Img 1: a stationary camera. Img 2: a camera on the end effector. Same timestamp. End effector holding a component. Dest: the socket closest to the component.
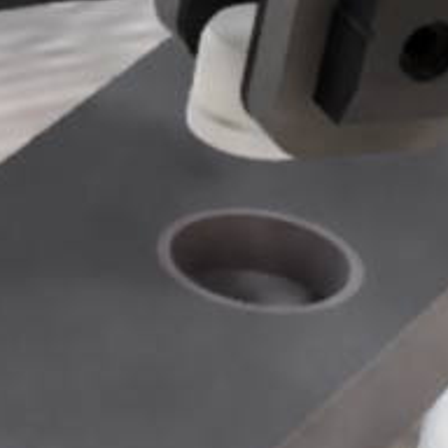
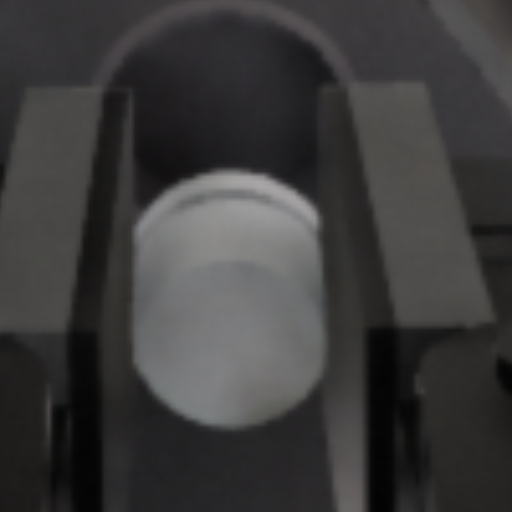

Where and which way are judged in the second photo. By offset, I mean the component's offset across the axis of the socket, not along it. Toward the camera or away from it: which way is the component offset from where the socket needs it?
Away
